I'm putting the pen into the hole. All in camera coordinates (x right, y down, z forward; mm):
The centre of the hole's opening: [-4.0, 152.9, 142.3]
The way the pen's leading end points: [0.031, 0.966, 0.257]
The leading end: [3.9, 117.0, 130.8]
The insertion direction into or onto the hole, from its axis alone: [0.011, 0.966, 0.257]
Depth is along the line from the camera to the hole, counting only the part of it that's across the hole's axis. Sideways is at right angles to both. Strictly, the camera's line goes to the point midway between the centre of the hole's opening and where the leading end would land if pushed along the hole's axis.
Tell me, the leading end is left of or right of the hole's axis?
right

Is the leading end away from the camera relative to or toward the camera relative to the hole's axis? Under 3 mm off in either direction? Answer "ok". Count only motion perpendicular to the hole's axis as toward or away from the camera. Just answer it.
ok

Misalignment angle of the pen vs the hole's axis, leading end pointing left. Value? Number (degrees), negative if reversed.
-1
